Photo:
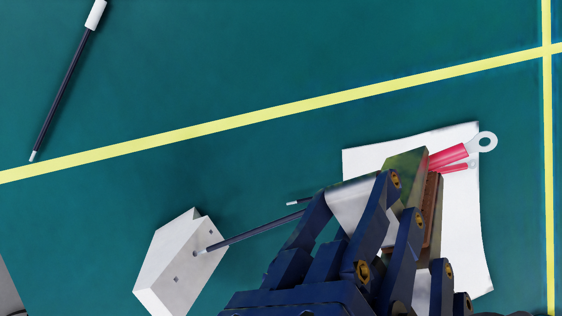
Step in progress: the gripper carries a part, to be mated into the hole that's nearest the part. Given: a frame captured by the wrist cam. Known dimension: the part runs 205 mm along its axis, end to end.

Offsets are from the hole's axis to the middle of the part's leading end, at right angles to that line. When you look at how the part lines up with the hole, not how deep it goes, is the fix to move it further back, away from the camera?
No
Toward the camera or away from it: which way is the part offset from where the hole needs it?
Away
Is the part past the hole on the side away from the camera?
Yes
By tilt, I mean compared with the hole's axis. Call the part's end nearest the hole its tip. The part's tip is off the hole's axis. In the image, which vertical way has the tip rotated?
Down
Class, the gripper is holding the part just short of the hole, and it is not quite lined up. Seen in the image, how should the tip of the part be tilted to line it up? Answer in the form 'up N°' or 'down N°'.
up 4°
